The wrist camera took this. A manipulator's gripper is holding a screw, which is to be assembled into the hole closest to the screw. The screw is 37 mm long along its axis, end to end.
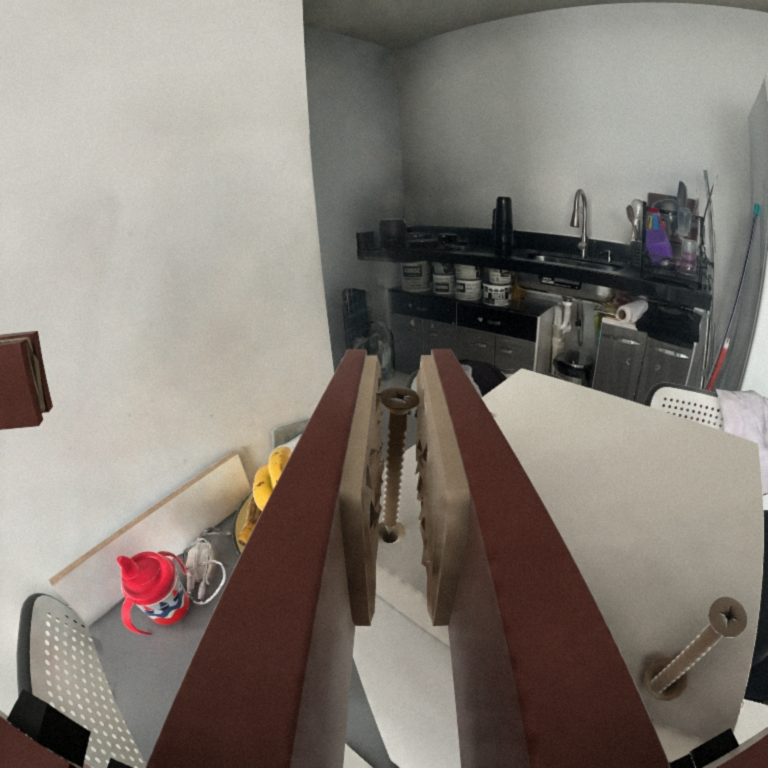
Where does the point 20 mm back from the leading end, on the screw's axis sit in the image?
[394, 469]
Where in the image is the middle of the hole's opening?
[389, 531]
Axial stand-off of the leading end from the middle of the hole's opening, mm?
1.2 mm
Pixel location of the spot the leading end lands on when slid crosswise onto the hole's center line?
[389, 528]
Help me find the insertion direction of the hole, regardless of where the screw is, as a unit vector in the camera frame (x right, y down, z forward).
[0.06, 0.90, 0.44]
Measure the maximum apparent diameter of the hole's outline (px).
27
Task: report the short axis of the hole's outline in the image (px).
20
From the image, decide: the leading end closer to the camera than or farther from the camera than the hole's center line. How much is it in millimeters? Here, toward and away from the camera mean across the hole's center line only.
1.8 mm closer
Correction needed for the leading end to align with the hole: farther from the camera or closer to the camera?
Farther
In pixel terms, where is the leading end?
[389, 534]
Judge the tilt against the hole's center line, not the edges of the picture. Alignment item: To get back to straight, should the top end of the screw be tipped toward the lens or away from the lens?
The top end should be tipped 2.0° away from the lens.
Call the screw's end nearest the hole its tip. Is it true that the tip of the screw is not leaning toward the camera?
Yes
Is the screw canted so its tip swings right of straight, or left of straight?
Left
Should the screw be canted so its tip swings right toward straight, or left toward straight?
Right
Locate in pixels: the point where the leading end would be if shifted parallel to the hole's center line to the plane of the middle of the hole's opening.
[389, 537]
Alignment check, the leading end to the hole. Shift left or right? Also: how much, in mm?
0.1 mm right
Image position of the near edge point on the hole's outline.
[390, 542]
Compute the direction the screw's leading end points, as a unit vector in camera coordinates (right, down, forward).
[-0.04, 0.88, 0.46]
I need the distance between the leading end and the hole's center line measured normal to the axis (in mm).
1.8
